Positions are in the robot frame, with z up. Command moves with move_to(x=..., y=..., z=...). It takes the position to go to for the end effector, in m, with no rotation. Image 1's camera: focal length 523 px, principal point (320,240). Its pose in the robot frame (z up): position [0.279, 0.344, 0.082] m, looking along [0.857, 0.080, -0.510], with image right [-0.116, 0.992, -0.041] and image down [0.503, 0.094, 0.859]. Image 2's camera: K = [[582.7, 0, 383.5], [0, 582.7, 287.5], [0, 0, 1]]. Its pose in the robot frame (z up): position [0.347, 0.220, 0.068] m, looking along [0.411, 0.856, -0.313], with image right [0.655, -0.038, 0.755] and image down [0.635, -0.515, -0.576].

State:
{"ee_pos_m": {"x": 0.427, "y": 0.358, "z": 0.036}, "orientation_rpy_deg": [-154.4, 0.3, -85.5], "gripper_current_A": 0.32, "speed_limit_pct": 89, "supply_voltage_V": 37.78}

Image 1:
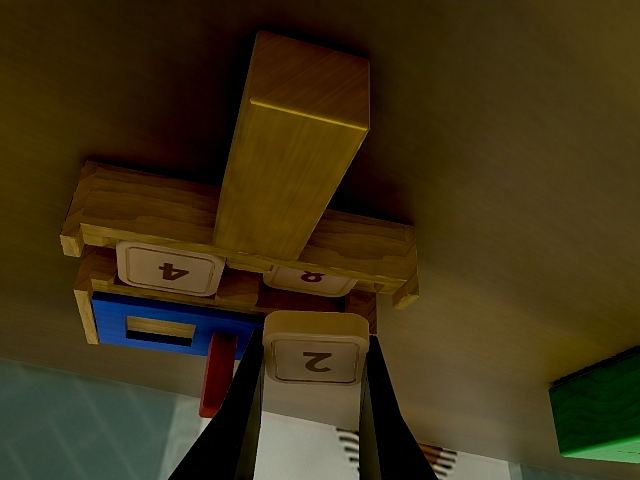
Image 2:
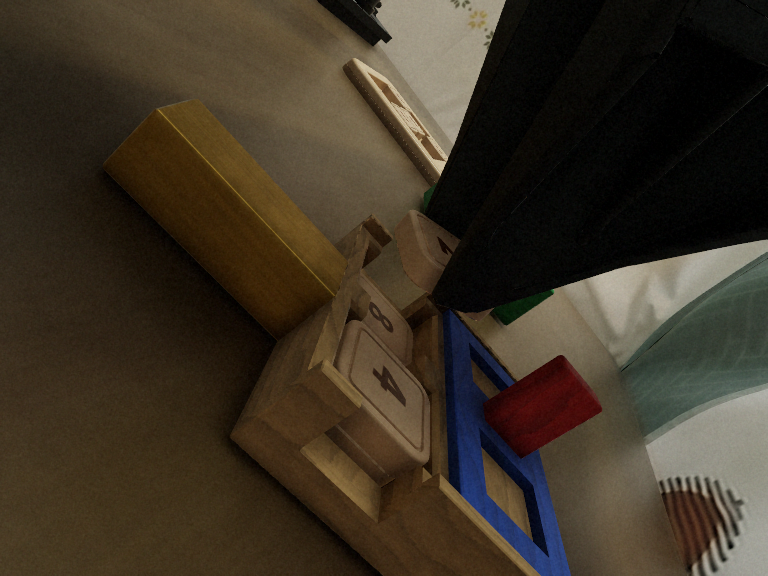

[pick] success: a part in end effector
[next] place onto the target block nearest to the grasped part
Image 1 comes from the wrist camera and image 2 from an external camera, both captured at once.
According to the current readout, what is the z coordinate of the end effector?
0.036 m
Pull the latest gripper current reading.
0.32 A
